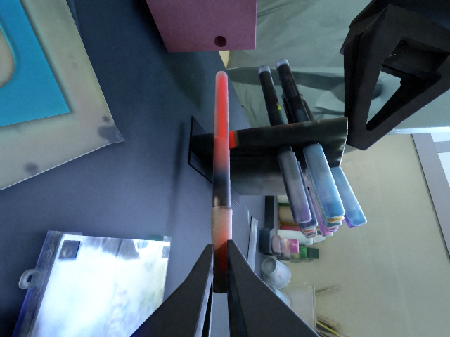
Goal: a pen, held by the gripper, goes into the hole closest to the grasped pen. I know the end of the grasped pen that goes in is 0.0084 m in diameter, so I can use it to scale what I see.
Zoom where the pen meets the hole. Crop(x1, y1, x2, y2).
crop(170, 10, 290, 130)
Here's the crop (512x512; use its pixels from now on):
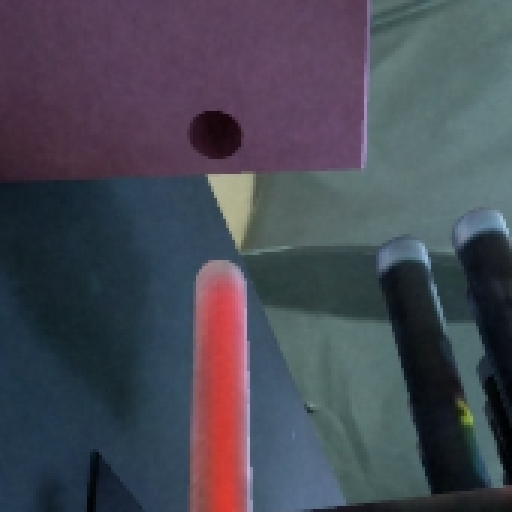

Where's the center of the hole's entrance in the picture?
(215, 135)

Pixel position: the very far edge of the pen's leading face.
(218, 290)

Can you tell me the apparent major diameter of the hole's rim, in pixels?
55 px

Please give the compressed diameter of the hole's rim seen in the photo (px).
47 px

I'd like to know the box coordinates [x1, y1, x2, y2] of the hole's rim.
[187, 110, 242, 158]

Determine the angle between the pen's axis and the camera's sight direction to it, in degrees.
47°

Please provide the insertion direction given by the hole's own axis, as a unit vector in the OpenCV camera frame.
[0.07, -0.95, 0.31]

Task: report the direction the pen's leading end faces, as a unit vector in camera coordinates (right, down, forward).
[0.00, -0.95, 0.32]

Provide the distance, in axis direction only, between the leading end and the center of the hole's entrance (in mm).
31.0 mm

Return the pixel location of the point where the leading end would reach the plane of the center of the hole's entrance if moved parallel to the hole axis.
(233, 123)

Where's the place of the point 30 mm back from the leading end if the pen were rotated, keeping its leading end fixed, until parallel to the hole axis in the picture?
(205, 439)

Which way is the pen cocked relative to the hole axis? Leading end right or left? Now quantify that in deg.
left, 4°

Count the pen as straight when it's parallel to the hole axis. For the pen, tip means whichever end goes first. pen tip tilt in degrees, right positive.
-4

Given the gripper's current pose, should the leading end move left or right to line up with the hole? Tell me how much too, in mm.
left, 2.9 mm

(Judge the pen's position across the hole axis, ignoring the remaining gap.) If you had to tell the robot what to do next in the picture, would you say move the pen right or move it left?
I'd say move it left.

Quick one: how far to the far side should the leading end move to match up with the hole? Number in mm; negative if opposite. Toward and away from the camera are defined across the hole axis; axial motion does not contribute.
2.8

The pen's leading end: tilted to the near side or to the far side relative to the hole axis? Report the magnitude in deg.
far side, 1°
